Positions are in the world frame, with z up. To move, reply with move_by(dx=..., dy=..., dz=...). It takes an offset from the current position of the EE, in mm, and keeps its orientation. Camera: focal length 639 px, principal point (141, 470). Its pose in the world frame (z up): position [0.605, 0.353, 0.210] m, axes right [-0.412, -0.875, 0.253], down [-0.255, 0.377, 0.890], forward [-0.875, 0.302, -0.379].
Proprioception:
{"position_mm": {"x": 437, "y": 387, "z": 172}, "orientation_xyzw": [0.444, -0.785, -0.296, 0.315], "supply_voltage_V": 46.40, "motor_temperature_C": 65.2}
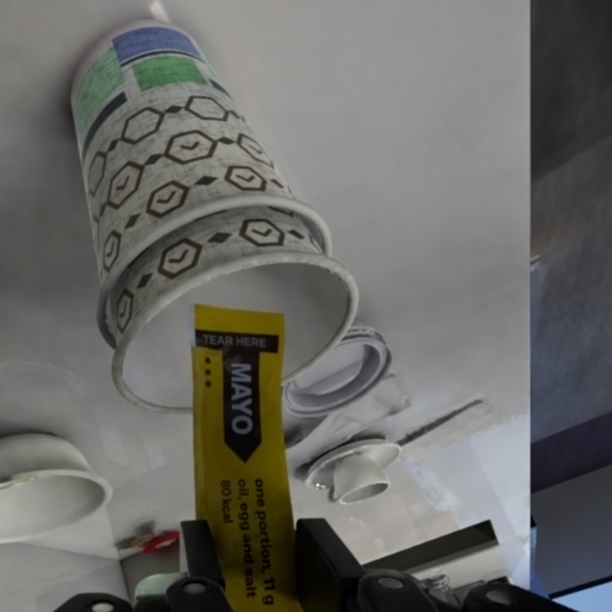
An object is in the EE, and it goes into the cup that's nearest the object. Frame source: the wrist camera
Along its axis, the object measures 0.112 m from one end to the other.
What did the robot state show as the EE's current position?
{"x": 437, "y": 387, "z": 172}
